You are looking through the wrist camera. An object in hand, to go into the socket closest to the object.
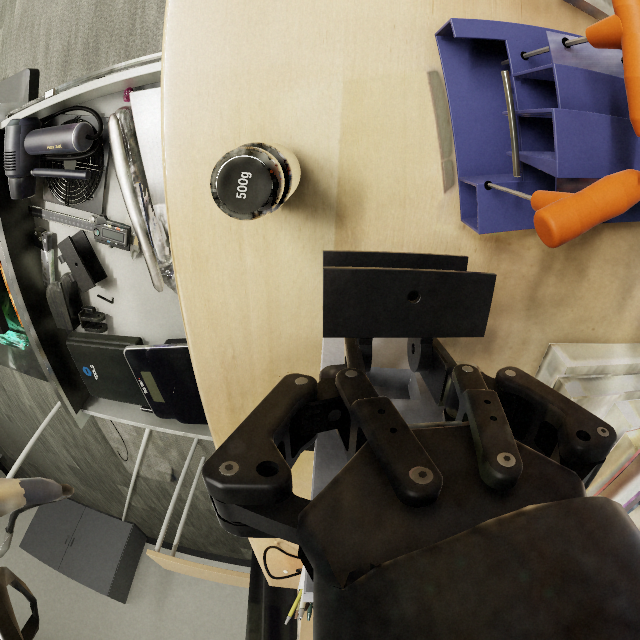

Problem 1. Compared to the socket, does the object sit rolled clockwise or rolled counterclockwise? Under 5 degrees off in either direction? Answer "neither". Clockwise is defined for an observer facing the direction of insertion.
neither

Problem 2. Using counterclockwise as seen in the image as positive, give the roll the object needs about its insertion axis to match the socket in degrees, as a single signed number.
-2.3

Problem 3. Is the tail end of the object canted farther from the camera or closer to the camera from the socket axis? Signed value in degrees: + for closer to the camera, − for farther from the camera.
-5.4

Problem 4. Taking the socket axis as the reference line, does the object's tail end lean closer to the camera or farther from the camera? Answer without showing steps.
farther

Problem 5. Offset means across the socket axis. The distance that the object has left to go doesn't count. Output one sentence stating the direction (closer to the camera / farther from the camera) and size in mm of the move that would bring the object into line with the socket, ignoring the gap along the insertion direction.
Move it 2.3 mm farther from the camera.

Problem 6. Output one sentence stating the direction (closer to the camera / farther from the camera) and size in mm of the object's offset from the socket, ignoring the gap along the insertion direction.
The object is 2.3 mm closer to the camera.

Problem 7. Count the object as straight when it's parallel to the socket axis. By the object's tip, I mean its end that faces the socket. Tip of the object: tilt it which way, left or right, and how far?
5.2° to the left

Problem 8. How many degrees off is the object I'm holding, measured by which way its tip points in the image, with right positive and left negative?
5.2°

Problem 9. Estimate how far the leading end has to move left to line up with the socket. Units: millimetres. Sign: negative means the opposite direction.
-0.1

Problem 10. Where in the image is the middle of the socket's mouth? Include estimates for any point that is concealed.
[385, 382]

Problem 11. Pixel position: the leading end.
[388, 369]

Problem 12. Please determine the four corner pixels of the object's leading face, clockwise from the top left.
[353, 363], [418, 362], [424, 374], [355, 375]

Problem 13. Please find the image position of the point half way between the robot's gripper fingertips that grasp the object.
[389, 348]

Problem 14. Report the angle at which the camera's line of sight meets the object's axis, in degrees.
57.2

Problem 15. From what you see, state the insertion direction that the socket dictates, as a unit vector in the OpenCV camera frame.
[-0.06, 0.85, 0.52]

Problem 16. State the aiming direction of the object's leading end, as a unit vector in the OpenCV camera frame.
[0.00, 0.91, 0.42]

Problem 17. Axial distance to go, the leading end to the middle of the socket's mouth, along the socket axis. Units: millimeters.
11.4 mm

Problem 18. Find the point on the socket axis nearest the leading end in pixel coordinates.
[389, 366]

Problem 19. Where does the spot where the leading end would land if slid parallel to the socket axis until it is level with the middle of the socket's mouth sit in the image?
[384, 385]

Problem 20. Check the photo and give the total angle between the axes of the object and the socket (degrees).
7.5

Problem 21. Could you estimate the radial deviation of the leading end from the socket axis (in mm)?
2.3
